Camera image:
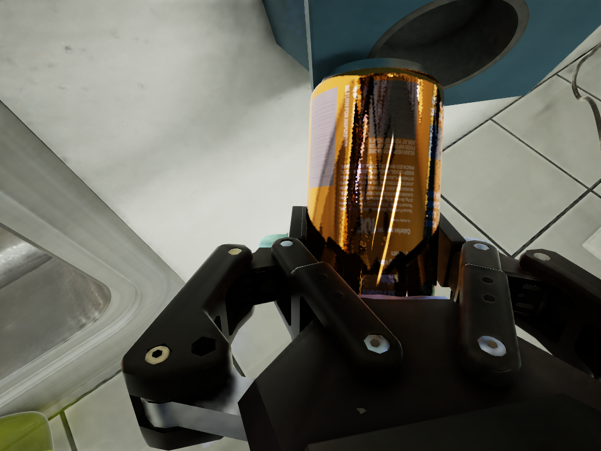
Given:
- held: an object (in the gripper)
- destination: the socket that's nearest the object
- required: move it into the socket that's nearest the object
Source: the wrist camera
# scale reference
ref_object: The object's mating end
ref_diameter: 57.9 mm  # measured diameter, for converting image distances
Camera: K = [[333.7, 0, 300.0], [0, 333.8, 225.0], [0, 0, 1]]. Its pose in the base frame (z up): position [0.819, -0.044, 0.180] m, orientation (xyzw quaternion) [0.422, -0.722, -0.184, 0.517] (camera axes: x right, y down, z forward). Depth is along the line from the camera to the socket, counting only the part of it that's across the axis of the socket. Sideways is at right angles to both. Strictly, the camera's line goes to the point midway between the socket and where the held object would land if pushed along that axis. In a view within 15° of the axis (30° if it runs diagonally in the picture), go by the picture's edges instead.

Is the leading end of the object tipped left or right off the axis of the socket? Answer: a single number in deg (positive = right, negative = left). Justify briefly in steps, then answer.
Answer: Leading end at (375, 83)
50 mm back along its center line: (371, 194)
If it were straight, that would be at (392, 189)
The difference has a component of 23.6 px left
At about 2.34 px/mm, that's 23.6 / 2.34 = 10.1 mm
Its tail end leans asin(10.1 / 50) = 12° that way, so its leading end points right
Answer: +12

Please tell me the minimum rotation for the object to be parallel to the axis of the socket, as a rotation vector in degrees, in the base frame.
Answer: [9, 10, -3]

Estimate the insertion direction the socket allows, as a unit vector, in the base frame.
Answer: [0.26, -0.51, -0.82]

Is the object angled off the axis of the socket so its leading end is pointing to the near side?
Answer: Yes

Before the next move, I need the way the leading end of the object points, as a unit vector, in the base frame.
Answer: [0.42, -0.60, -0.68]

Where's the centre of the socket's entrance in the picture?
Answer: (440, 54)

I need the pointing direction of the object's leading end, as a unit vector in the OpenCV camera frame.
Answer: [0.03, -1.00, -0.01]

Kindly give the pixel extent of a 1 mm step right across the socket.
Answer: 2.6

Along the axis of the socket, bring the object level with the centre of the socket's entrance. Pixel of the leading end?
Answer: (372, 68)

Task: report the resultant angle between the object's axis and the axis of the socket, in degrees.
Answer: 14
